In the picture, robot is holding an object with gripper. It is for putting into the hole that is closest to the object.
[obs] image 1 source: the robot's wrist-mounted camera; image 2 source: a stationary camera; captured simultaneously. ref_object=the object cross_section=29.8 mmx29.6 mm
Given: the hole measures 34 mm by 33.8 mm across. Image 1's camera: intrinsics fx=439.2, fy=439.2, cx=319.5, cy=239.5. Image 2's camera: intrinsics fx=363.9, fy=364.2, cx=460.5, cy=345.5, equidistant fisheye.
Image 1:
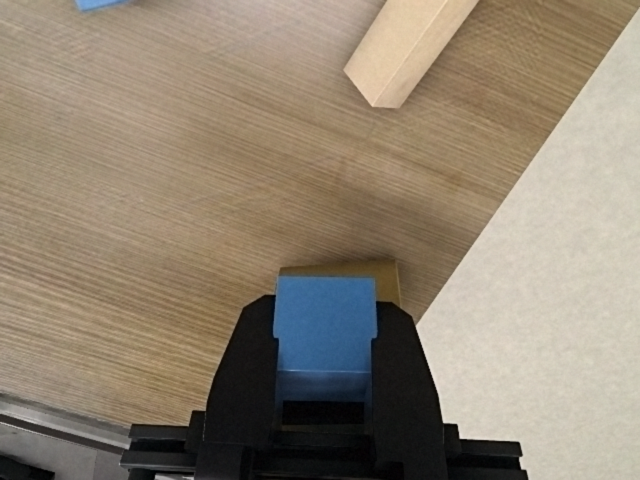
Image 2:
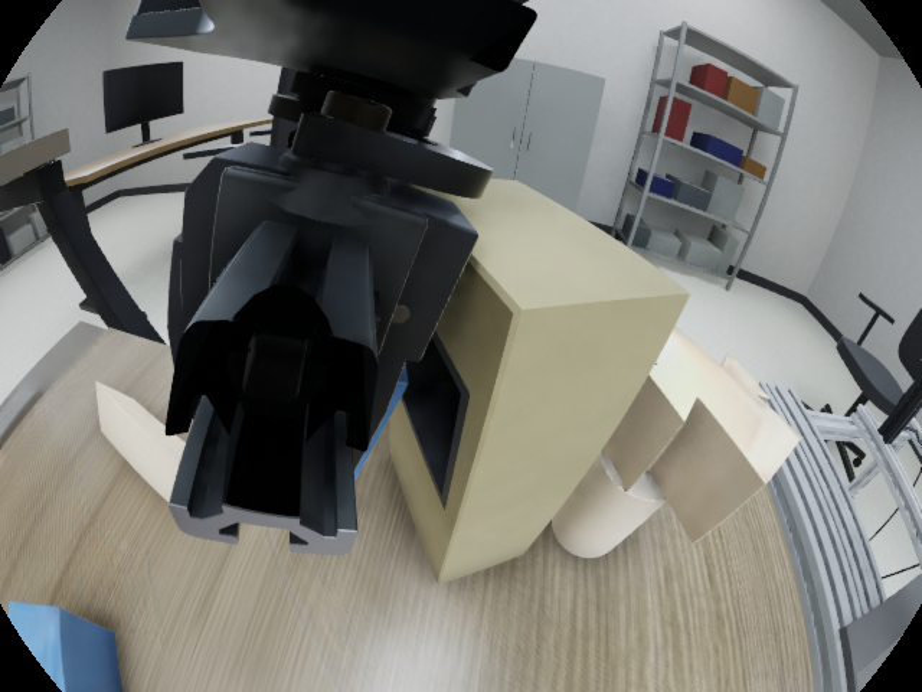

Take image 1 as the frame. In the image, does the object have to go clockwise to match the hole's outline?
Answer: Yes.
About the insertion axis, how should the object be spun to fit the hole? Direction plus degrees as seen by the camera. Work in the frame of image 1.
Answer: CW 2°
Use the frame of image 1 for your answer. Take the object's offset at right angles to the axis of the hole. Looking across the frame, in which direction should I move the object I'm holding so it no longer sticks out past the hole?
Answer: To the left.
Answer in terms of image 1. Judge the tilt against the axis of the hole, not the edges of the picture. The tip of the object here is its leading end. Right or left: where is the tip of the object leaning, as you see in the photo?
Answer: left
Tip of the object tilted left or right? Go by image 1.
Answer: Left
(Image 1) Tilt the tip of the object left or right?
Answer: Right
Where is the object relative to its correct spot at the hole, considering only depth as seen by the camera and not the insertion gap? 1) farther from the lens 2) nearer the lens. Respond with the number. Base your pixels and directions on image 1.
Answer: 2
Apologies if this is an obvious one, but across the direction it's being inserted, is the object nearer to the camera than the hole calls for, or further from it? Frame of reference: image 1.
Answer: nearer
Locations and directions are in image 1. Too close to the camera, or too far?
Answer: Too close.
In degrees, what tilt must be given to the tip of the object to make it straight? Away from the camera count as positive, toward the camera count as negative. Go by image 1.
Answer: -24°
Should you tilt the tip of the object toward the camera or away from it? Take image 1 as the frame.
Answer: toward
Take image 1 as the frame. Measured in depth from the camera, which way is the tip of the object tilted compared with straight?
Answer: Away from the camera
